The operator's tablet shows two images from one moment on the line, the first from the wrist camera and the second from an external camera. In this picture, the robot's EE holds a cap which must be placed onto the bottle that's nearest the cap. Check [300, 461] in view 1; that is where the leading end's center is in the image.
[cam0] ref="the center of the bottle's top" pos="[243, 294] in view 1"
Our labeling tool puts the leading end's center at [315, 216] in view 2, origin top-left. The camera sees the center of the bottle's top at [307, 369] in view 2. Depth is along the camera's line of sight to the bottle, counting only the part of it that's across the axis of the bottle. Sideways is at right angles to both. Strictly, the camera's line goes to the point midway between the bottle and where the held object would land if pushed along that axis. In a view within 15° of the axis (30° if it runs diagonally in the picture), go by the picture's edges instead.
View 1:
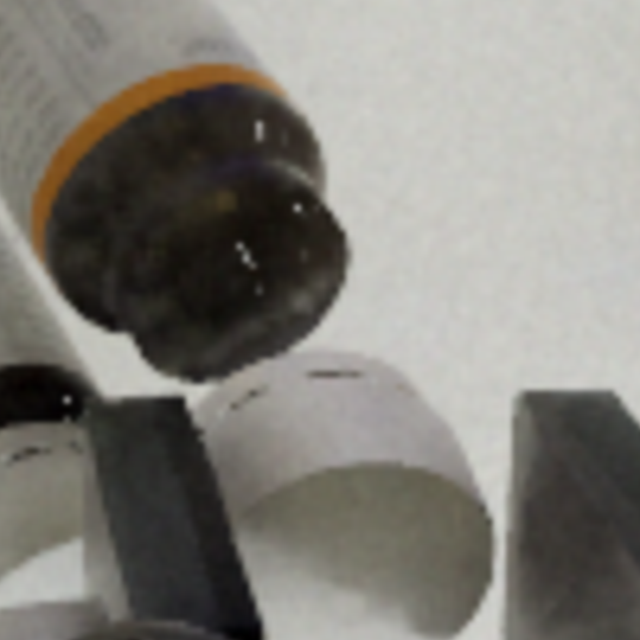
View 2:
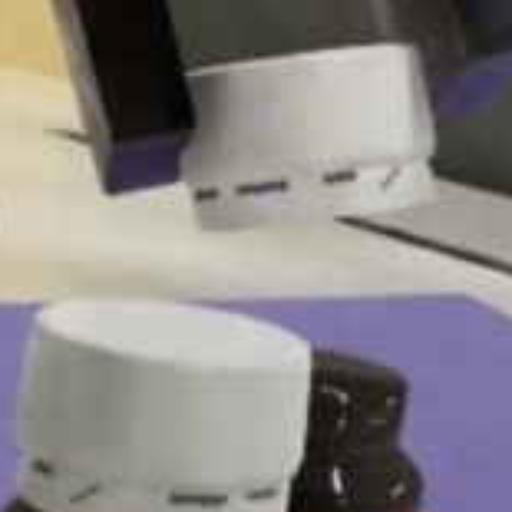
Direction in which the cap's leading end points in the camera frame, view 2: [0.14, 0.99, 0.07]
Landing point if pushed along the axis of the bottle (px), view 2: [293, 377]
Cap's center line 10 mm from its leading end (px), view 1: [335, 550]
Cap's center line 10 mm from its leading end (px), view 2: [299, 101]
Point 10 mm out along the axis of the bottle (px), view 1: [303, 380]
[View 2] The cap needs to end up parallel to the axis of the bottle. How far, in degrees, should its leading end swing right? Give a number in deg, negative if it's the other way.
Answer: -15
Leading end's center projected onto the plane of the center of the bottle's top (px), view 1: [215, 335]
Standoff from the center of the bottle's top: 14.4 mm
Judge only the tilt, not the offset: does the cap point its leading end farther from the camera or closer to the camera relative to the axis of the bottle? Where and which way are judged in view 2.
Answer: Closer
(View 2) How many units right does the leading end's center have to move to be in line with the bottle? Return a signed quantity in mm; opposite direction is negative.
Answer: 1.1
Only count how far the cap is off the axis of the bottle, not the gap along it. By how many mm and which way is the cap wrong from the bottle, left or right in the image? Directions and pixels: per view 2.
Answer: 1.1 mm left
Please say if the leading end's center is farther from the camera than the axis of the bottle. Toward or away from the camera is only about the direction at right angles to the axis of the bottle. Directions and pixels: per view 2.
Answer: No
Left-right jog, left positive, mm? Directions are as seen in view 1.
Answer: -3.5 mm
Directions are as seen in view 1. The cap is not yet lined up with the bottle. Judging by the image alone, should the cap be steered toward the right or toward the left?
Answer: Toward the right
